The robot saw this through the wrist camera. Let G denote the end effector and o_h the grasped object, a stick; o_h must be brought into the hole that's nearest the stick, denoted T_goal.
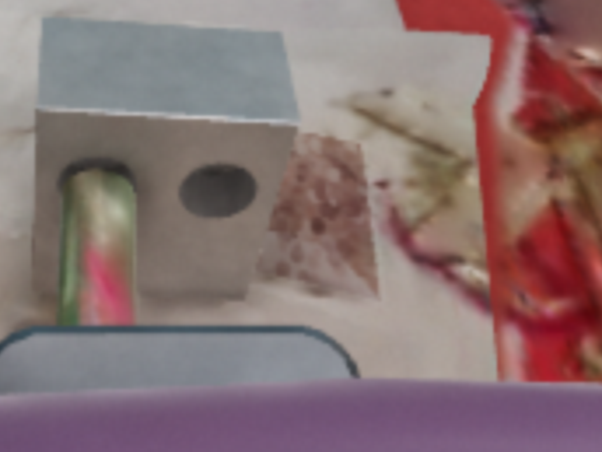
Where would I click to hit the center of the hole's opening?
(96,185)

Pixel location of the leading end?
(97,194)

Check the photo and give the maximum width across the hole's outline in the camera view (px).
80 px

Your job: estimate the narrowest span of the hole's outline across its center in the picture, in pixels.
56 px

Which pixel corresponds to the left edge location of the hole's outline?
(56,185)

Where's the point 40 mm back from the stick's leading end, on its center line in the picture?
(96,300)

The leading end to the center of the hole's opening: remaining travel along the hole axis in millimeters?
1.8 mm

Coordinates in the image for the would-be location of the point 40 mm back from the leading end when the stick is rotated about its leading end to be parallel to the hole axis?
(98,300)

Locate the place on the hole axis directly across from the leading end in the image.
(96,190)

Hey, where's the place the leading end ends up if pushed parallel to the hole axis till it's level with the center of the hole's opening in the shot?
(97,190)
